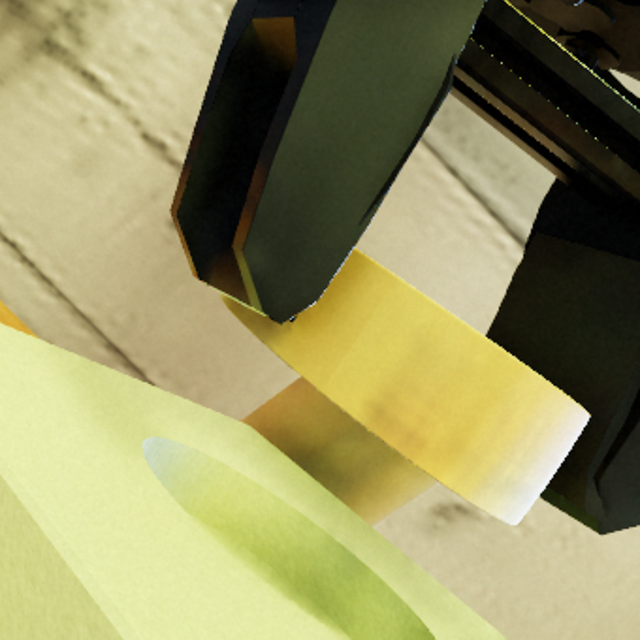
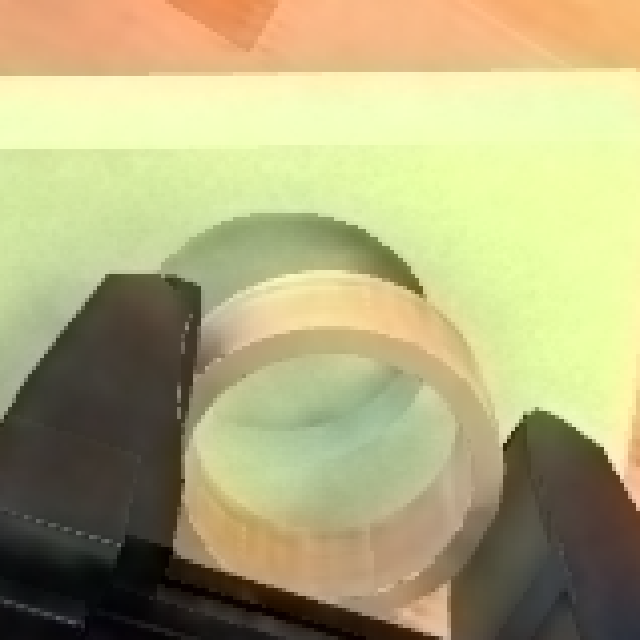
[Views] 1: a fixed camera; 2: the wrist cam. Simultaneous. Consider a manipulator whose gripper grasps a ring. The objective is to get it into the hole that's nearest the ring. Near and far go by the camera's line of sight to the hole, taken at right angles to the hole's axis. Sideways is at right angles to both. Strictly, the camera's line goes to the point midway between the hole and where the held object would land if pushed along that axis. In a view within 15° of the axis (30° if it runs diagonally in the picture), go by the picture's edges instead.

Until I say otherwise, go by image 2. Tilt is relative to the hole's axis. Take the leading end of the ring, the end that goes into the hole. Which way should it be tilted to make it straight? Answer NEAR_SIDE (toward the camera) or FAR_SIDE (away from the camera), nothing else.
NEAR_SIDE
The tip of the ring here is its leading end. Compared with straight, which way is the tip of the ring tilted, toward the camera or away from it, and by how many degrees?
Away from the camera, 6°
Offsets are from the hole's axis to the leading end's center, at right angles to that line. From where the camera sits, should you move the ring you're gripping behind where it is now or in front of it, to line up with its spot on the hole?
Behind
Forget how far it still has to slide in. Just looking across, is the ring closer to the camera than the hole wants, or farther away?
closer
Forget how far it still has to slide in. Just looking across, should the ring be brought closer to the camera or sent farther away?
farther away
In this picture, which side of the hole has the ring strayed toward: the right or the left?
It has strayed toward the right.
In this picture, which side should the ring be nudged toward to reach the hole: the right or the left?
It should be nudged toward the left.
